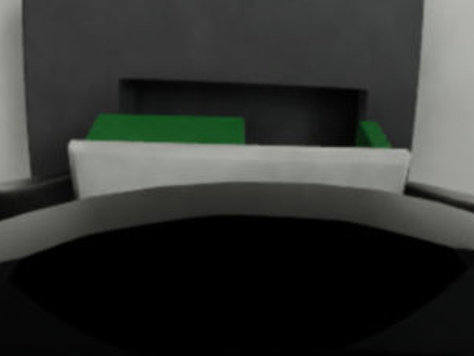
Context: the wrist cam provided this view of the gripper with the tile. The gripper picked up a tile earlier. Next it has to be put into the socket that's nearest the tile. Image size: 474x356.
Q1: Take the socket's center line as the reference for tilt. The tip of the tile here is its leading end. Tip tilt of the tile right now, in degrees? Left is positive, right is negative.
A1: +9°
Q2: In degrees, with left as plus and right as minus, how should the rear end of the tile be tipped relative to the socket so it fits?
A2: +9°
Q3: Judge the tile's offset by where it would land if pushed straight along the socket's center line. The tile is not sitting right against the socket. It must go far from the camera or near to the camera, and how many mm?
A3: Near to the camera, by 4 mm.
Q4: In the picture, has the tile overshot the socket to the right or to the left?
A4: It has overshot to the right.
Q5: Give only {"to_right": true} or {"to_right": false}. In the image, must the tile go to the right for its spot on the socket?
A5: {"to_right": false}
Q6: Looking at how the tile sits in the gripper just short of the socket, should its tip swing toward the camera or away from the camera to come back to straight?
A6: Its tip should swing 9° away from the camera.
